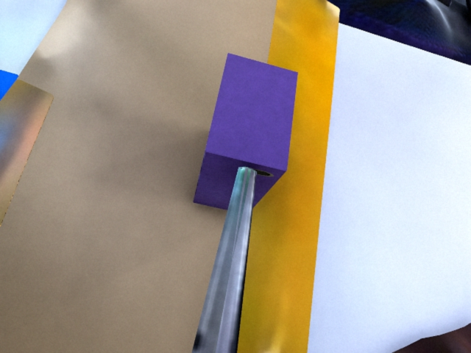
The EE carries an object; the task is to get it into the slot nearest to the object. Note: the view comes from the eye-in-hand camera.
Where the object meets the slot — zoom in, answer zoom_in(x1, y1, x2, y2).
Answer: zoom_in(170, 140, 300, 270)
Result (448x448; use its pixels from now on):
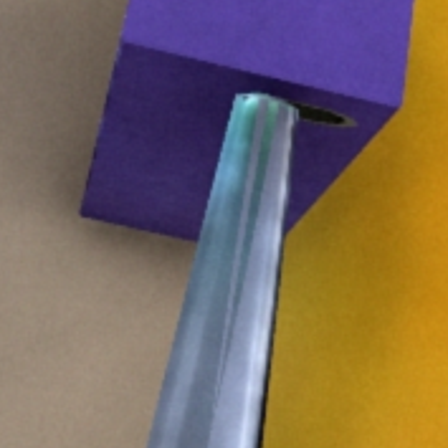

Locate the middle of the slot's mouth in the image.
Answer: x=298, y=110

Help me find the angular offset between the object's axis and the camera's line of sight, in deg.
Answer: 64.6

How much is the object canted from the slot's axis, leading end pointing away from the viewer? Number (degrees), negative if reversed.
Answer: 0.3

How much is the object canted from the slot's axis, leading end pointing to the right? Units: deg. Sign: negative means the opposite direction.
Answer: 0.6

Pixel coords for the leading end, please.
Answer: x=268, y=97

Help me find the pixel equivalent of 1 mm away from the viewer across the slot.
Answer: 3.3

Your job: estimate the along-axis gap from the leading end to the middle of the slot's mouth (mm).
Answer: 2

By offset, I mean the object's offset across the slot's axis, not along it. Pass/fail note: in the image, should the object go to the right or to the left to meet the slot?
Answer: To the right

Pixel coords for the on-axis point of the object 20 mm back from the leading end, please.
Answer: x=239, y=254

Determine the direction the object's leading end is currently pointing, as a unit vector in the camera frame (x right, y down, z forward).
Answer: [0.18, -0.90, 0.40]

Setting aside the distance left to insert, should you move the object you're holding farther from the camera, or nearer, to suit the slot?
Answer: Farther

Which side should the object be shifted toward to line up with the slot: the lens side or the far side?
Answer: the far side

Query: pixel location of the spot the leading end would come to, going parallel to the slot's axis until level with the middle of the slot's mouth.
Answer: x=270, y=84

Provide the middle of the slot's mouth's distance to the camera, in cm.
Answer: 13.6 cm

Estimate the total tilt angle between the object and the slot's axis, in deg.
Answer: 0.7
